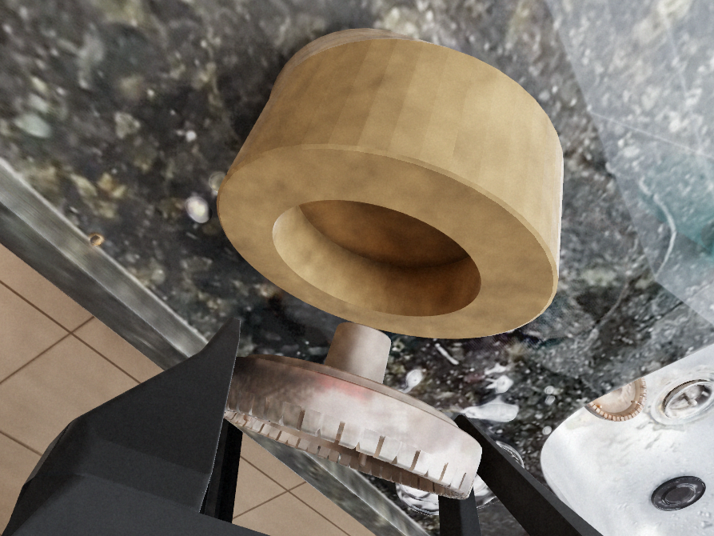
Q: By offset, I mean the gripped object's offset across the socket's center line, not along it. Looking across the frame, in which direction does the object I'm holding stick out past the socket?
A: To the right.
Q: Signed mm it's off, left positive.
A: -4.3 mm
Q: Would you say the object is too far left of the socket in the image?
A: No
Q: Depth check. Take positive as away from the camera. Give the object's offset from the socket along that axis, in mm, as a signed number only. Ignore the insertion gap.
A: +8.9
